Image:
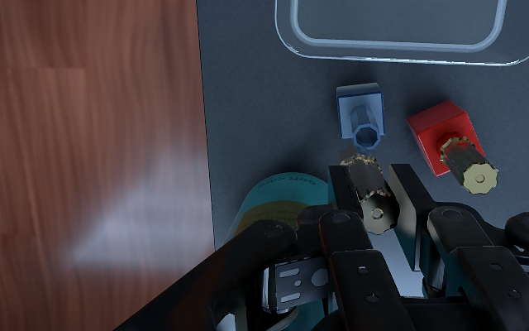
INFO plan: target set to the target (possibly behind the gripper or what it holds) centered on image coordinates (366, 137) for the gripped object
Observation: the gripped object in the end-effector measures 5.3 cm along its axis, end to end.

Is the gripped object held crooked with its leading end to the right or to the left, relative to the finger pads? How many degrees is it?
0 degrees
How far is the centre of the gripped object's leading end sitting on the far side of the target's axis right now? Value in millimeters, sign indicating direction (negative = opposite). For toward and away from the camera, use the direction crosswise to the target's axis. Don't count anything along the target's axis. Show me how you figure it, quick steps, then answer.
Leading end at (353, 162), target at (366, 137)
Gap along the axis ≈ 21.4 mm
Pushed straight on, it lands at (352, 149)
Its miss has a component of 9.7 px further from the camera
Scale that way ≈ 2.03 px/mm
Offset = 9.7 / 2.03 = 4.8 mm
Final answer: 4.8
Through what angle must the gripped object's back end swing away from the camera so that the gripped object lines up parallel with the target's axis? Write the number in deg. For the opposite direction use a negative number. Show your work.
If it were straight, the gripped object would be seen about 17° from end-on
It's seen about 20° from end-on
Its back end leans 20 - 17 = 3° further from the camera, so its leading end points nearer to the camera
Final answer: -3
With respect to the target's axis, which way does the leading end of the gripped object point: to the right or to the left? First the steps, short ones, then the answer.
Leading end at (353, 162)
50 mm back along its center line: (375, 210)
If it were straight, that would be at (358, 206)
The difference has a component of 15.6 px to the right
At about 3.03 px/mm, that's 15.6 / 3.03 = 5.1 mm
Its back end leans asin(5.1 / 50) = 6° that way, so its leading end points to the left
Final answer: left
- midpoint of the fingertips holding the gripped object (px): (367, 189)
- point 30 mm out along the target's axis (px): (370, 154)
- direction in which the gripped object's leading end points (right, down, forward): [0.03, -0.32, 0.95]
